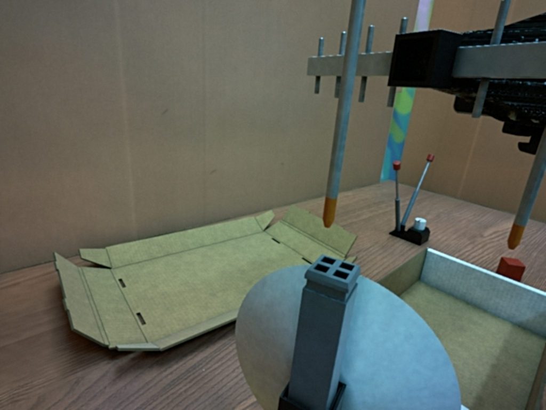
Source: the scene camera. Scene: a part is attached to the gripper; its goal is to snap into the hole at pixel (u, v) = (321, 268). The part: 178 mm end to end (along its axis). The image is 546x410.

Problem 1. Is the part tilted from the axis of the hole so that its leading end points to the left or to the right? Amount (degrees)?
0°
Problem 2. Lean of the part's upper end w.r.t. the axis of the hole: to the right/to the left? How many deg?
0°
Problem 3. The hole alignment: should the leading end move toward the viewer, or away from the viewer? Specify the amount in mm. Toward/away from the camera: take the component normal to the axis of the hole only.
Toward, 6.5 mm
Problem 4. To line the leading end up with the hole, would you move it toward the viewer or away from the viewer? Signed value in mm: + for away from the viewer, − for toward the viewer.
-6.5
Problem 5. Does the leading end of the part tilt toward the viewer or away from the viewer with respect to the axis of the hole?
Toward
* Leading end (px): (327, 227)
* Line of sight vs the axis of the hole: 60°
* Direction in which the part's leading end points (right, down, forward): [-0.08, 0.95, 0.30]
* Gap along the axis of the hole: 17.0 mm
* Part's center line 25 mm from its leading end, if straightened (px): (335, 172)
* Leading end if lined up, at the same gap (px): (326, 233)
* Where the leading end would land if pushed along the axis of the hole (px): (322, 261)
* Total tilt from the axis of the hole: 3°
